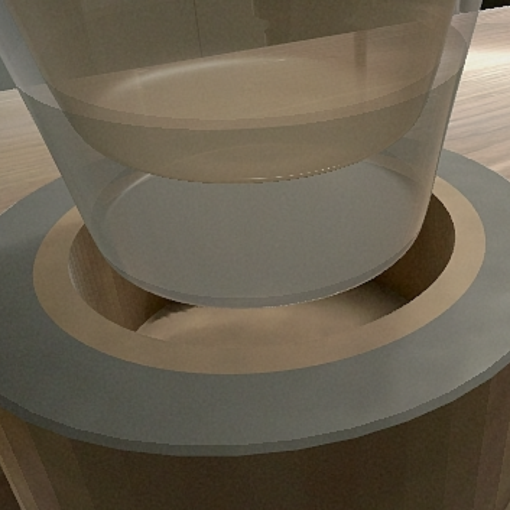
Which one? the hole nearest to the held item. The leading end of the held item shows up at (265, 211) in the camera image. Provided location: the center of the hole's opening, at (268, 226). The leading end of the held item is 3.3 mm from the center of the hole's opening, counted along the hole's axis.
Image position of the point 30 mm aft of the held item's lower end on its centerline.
(249, 50)
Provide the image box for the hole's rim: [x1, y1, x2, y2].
[69, 152, 454, 347]
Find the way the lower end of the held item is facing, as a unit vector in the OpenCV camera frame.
[-0.01, 0.81, 0.58]
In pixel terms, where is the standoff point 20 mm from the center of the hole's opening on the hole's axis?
(258, 125)
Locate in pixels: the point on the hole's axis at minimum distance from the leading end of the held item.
(266, 210)
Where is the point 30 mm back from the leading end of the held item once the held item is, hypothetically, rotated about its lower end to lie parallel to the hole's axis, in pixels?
(249, 47)
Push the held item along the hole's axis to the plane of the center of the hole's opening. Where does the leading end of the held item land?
(266, 226)
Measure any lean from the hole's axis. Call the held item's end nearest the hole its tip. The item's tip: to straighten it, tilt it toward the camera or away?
Toward, by 3°.
